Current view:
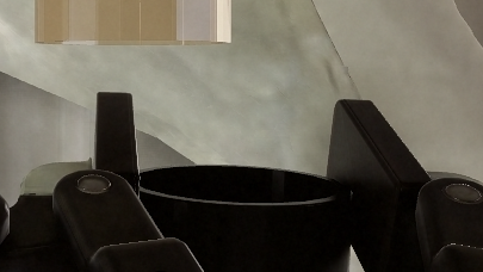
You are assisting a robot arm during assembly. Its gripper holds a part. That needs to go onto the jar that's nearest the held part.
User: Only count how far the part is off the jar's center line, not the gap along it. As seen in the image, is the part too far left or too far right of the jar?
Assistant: Too far right
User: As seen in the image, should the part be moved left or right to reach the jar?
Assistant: Left
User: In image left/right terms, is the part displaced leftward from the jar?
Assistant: No
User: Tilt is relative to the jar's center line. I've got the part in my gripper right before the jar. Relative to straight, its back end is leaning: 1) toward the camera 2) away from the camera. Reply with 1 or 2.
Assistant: 2
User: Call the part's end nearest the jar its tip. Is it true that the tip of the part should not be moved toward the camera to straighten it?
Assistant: Yes
